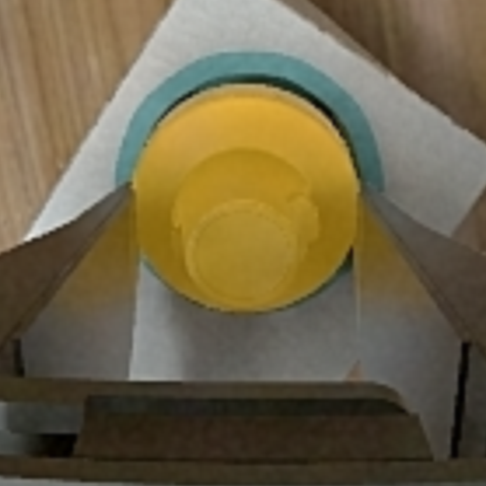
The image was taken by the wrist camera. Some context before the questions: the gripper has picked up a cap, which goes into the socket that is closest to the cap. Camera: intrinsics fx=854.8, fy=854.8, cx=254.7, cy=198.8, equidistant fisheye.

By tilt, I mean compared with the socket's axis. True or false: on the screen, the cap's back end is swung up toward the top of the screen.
False
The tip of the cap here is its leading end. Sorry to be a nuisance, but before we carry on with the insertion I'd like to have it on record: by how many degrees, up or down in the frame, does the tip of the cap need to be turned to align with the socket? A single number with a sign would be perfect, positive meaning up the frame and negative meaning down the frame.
-8°
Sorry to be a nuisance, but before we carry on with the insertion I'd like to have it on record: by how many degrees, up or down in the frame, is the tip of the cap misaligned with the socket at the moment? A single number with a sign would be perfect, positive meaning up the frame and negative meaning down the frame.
+8°
